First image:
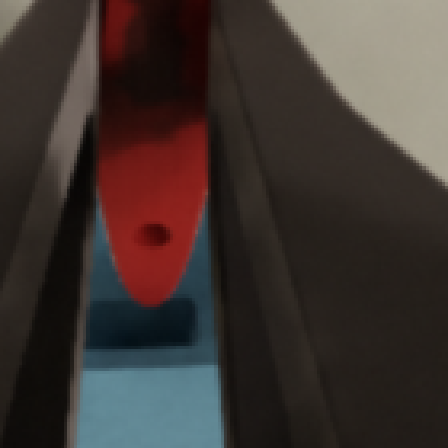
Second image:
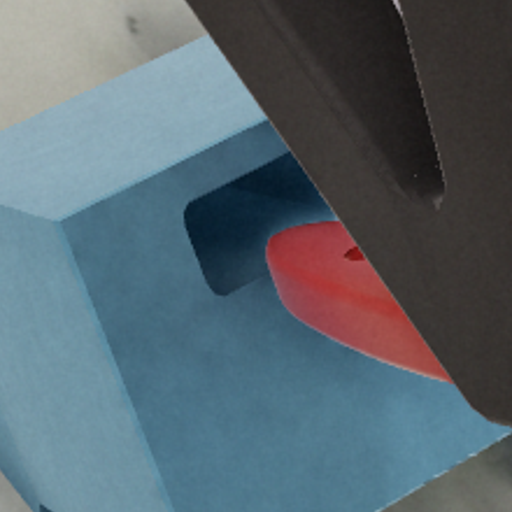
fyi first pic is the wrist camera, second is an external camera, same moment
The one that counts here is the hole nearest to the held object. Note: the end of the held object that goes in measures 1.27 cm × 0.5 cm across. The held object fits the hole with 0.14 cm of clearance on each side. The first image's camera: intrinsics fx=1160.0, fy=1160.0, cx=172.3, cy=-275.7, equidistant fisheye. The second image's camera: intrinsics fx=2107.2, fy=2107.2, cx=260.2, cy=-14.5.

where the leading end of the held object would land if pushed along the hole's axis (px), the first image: (149, 304)
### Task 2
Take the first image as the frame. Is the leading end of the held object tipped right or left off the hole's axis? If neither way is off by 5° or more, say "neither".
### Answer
neither
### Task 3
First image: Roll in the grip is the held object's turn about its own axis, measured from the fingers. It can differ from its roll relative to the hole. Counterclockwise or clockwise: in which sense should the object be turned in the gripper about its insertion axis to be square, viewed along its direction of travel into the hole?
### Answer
Clockwise
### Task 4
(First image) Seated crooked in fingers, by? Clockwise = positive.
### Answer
-3°
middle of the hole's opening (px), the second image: (281, 211)
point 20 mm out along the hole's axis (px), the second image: (414, 241)
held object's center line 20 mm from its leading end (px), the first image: (151, 188)
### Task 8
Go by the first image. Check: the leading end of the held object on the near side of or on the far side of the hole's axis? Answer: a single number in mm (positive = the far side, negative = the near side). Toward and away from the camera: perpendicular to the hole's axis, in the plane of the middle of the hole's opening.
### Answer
+3.1
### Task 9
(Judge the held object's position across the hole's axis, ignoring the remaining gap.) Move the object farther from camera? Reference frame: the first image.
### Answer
No
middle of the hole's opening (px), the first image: (134, 323)
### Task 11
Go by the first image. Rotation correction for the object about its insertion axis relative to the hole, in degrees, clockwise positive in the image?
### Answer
-2
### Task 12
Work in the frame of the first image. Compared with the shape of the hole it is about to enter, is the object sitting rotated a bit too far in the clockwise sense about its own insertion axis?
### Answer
Yes
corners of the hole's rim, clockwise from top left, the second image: (177, 207), (347, 122), (380, 213), (213, 302)
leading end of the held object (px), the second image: (287, 260)
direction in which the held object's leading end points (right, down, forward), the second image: [-0.45, 0.02, 0.89]
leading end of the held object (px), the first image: (149, 293)
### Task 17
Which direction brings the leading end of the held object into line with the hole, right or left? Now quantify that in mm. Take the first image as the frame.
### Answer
1.6 mm left
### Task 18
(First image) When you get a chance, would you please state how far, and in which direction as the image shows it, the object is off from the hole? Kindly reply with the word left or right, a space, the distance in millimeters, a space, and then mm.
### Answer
right 1.6 mm
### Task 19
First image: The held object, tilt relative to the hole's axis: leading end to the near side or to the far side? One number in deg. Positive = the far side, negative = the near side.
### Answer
+1
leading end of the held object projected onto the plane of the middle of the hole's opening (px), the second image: (273, 256)
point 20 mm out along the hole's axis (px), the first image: (139, 218)
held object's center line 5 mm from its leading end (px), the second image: (319, 267)
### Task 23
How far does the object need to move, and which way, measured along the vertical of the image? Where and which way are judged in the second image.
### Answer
3.5 mm toward the top
